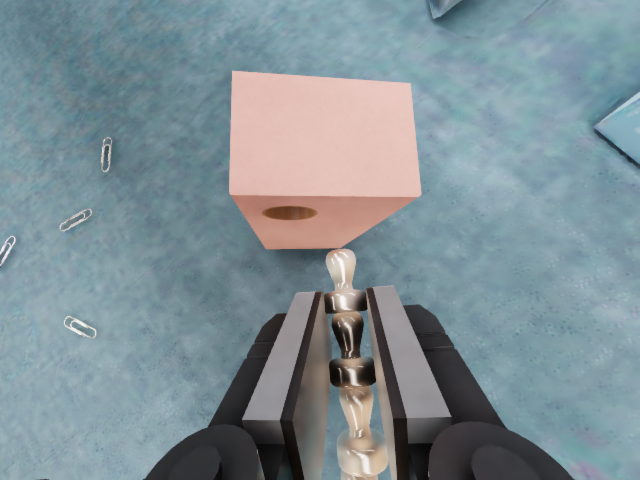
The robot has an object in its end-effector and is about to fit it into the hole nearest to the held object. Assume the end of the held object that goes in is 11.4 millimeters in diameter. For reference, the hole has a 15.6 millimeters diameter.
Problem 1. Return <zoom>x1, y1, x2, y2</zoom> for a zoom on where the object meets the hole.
<zoom>170, 190, 460, 480</zoom>
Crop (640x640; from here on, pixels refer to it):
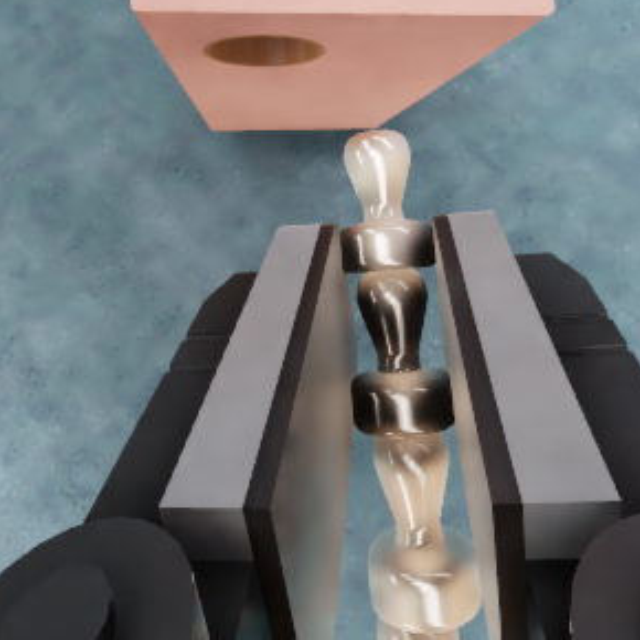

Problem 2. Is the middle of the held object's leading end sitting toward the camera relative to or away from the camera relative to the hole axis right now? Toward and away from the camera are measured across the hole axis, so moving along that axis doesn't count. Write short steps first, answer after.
Leading end at (374, 134), hole at (264, 52)
Gap along the axis ≈ 12.6 mm
Pushed straight in, it lands at (370, 37)
Its miss has a component of 12.8 px toward the camera
Scale that way ≈ 2.03 px/mm
Offset = 12.8 / 2.03 = 6.3 mm
So: Toward

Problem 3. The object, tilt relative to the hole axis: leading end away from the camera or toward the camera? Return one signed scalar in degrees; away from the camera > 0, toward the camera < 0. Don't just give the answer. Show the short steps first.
Leading end at (374, 134)
50 mm back along its center line: (425, 608)
If it were straight, that would be at (394, 577)
The difference has a component of 35.9 px toward the camera
At about 6.51 px/mm, that's 35.9 / 6.51 = 5.5 mm
Its back end leans asin(5.5 / 50) = 6° that way, so its leading end points away from the camera
So: 6

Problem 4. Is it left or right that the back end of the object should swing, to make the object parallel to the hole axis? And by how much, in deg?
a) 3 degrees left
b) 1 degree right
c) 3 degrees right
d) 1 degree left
a

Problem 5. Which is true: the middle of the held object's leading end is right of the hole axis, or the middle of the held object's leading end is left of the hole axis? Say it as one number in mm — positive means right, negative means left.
14.2

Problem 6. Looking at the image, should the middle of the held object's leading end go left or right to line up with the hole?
Left

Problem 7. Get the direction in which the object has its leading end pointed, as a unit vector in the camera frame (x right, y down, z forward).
[-0.08, -0.96, 0.27]

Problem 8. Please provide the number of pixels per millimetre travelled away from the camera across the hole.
2.0

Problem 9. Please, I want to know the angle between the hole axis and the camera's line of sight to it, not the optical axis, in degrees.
75 degrees
